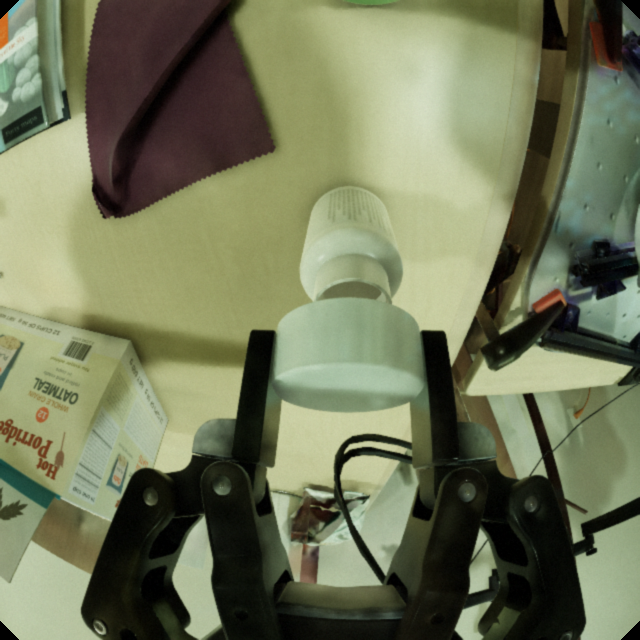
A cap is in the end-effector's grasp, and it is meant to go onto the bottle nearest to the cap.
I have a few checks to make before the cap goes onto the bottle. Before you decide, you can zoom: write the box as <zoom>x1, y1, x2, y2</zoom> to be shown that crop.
<zoom>210, 150, 500, 440</zoom>
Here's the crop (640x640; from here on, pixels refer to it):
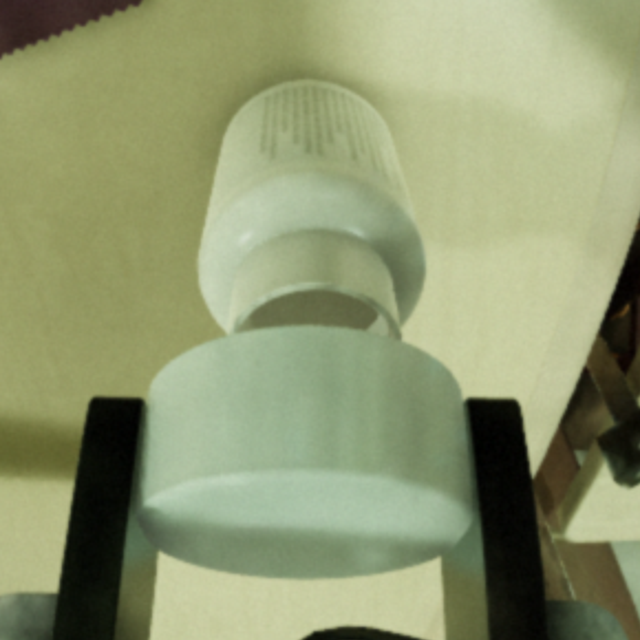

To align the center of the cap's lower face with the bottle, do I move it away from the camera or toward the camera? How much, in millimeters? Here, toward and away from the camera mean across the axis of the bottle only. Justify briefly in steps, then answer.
Leading end at (304, 415), bottle at (314, 356)
Gap along the axis ≈ 30.3 mm
Pushed straight on, it lands at (303, 287)
Its miss has a component of 69.0 px toward the camera
Scale that way ≈ 4.26 px/mm
Offset = 69.0 / 4.26 = 16.2 mm
So: 16.2 mm away

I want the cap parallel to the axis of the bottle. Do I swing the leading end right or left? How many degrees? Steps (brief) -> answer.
Leading end at (304, 415)
10 mm back along its center line: (304, 481)
If it were straight, that would be at (304, 471)
The difference has a component of 0.5 px left
At about 7.56 px/mm, that's 0.5 / 7.56 = 0.1 mm
Its rear end leans asin(0.1 / 10) = 1° that way, so its leading end points right
So: 1° left

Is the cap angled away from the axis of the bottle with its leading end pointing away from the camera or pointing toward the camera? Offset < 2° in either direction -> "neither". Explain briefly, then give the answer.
If it were straight, the cap would be seen about 47° from end-on
It's seen about 62° from end-on
Its rear end leans 62 - 47 = 15° away from the camera, so its leading end points toward the camera
So: toward

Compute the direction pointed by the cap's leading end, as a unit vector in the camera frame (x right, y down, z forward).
[0.05, -0.86, 0.52]
